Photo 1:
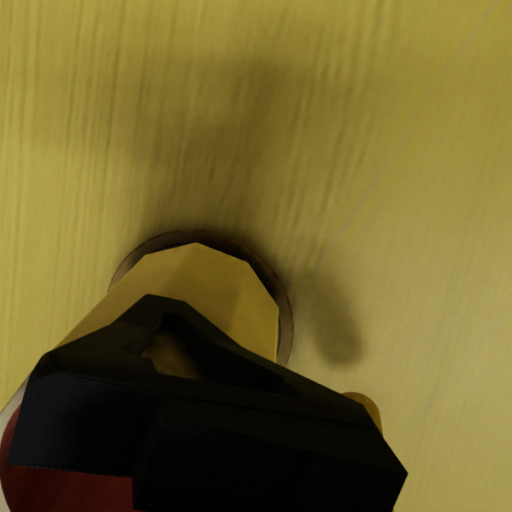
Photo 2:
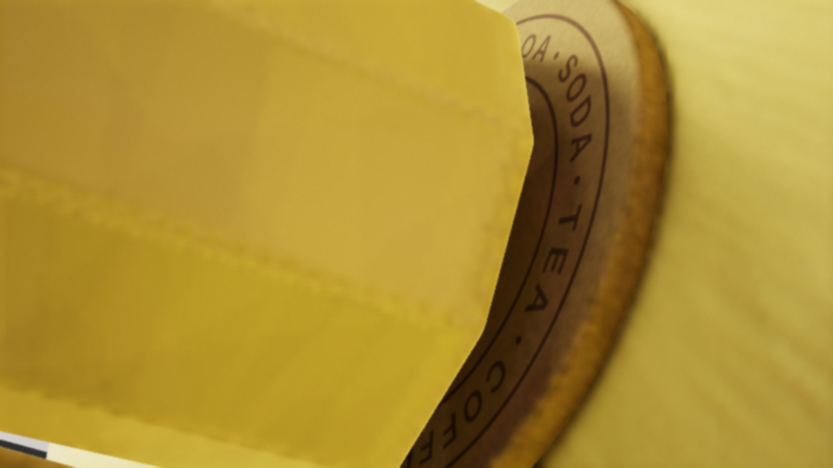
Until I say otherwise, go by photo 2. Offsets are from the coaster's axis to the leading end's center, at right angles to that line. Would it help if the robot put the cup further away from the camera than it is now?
Yes

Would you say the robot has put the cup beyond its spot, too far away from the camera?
No

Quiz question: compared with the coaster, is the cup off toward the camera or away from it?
Toward it

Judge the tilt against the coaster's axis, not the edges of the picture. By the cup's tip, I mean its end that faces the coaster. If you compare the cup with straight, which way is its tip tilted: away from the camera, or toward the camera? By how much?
Toward the camera, 2 degrees

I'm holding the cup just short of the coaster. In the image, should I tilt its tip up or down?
Down

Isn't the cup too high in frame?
No

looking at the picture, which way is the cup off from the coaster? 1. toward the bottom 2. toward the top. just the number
1

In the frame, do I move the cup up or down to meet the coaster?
up
